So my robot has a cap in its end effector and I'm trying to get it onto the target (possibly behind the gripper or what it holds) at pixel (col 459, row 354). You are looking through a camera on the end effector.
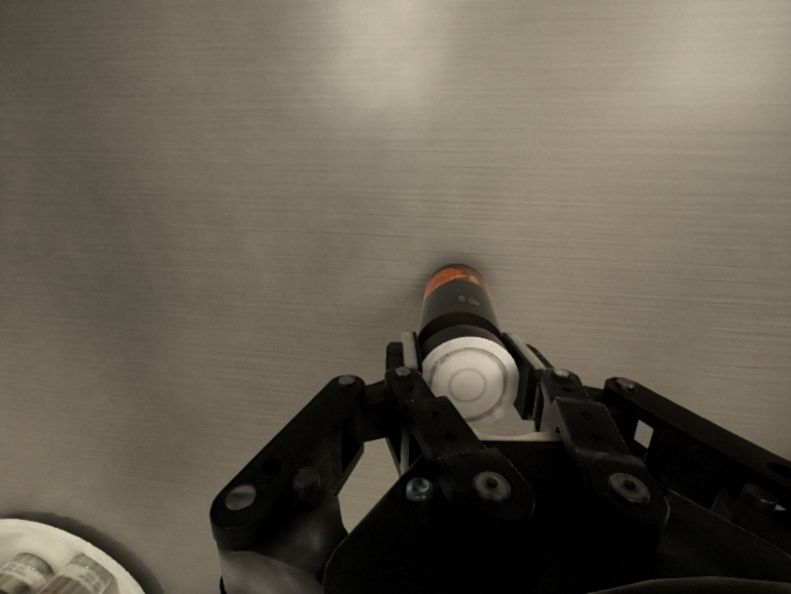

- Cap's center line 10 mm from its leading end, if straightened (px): [462, 383]
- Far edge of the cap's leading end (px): [464, 411]
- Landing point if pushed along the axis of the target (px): [460, 358]
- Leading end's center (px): [461, 370]
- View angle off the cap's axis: 30 degrees
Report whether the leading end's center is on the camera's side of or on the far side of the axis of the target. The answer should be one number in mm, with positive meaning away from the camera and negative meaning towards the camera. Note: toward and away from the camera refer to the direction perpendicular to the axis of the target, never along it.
2.3
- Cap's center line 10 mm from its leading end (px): [466, 382]
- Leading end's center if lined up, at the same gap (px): [460, 365]
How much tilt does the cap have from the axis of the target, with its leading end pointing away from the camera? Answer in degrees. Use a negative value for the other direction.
3
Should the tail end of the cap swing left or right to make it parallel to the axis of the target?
Left
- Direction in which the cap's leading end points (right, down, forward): [-0.01, -0.28, 0.96]
